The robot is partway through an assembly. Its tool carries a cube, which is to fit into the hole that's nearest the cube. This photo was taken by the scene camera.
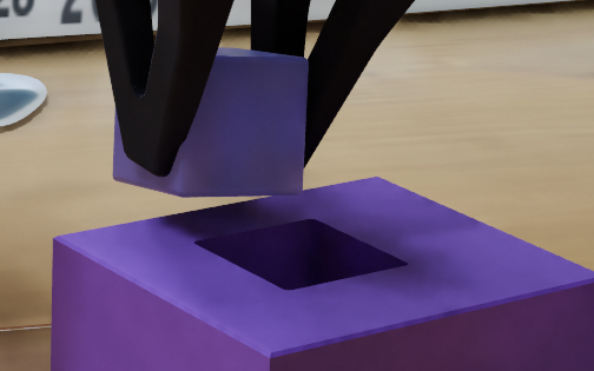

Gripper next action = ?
Swing the cube's back end 12 deg to the near side, pivoting on its leading end. Twist it 6 deg counterclockwise, as seen from its back end. Move the cube 19.0 mm right and 21.2 mm to the near side. Then slide it straight in.
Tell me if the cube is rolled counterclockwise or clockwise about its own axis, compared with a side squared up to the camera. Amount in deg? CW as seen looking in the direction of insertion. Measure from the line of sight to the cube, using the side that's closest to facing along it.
29 deg counterclockwise
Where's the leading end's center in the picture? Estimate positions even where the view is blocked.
(206, 188)
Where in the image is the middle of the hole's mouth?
(300, 253)
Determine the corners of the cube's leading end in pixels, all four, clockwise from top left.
(110, 181), (230, 179), (304, 196), (180, 198)
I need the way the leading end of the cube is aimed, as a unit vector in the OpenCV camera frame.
[-0.05, 0.99, 0.11]
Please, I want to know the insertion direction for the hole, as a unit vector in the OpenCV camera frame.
[-0.06, 0.95, 0.31]
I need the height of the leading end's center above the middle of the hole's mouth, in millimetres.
5.4
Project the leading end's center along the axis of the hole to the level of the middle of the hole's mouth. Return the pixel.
(205, 213)
